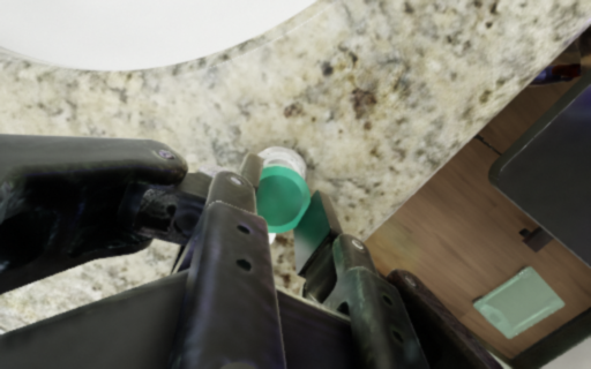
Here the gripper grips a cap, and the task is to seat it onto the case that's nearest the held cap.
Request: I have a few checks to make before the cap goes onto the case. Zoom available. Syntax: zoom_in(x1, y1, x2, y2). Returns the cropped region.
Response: zoom_in(210, 120, 340, 250)
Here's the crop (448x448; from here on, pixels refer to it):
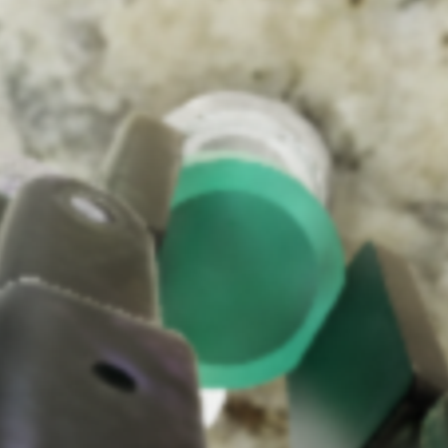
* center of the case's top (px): (233, 206)
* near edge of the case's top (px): (245, 120)
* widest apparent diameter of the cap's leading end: 226 px
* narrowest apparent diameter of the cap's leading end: 215 px
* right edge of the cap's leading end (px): (333, 273)
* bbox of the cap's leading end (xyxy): [109, 149, 334, 366]
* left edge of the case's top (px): (143, 194)
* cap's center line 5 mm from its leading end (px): (225, 271)
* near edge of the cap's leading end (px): (237, 150)
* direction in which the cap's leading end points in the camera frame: [-0.12, -0.23, 0.97]
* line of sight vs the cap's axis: 16°
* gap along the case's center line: 15.0 mm
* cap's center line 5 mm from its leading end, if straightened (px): (221, 275)
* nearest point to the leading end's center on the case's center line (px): (228, 244)
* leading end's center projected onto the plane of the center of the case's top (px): (229, 221)

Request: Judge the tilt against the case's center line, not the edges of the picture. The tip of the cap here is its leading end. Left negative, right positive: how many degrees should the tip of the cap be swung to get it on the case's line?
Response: 5°

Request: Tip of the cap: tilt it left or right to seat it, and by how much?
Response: Right by 5°

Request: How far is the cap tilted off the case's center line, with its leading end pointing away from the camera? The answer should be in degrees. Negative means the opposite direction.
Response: 9

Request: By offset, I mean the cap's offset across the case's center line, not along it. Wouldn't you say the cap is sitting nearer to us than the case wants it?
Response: No
